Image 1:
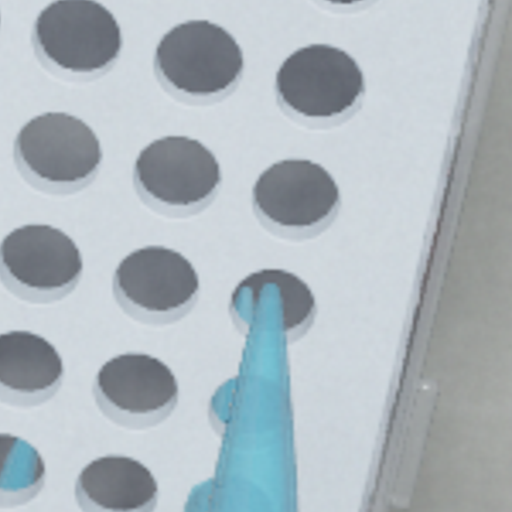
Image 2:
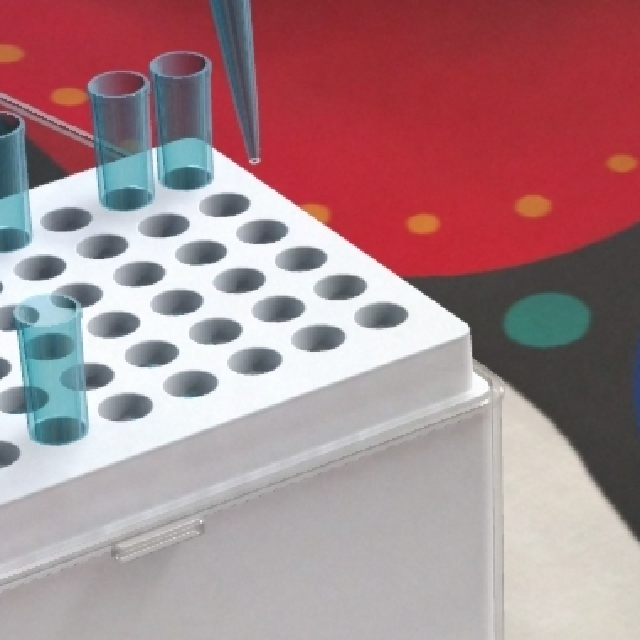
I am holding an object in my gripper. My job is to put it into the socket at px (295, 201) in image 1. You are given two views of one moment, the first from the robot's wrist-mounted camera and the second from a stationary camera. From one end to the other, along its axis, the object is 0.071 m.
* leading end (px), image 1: x=270, y=292
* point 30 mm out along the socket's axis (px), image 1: x=289, y=341
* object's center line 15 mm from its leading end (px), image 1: x=262, y=394
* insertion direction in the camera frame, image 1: [0.04, -0.38, 0.92]
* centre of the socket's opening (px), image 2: x=254, y=360
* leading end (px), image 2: x=254, y=160
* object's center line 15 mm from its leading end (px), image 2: x=239, y=66
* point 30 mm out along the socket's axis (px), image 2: x=241, y=170
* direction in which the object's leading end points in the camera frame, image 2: [0.14, 0.83, 0.55]
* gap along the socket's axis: 29.4 mm
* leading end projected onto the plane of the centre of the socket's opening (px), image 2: x=266, y=347
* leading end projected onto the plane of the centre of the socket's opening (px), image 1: x=278, y=161
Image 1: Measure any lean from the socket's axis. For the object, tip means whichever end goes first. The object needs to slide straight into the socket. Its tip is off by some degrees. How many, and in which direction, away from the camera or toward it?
6 degrees, toward the camera.
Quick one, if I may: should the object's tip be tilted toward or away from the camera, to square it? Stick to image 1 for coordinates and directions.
Away
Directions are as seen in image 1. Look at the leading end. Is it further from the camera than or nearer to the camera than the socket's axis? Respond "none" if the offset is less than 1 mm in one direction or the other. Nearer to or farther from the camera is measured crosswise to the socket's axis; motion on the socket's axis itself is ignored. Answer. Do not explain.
nearer
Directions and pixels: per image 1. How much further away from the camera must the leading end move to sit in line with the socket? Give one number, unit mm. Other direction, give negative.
3.7
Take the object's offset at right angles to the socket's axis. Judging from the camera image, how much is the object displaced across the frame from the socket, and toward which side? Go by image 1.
1.6 mm toward the left
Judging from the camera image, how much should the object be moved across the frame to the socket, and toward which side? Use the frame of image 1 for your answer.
1.6 mm toward the right
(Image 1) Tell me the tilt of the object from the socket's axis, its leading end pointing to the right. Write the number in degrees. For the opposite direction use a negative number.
0
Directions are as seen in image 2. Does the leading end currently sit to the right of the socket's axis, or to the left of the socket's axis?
right
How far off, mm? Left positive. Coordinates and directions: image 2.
-1.9 mm
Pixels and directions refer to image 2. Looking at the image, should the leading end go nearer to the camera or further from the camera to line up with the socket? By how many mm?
3.6 mm nearer
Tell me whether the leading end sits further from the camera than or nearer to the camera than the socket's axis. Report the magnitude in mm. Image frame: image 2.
3.6 mm further
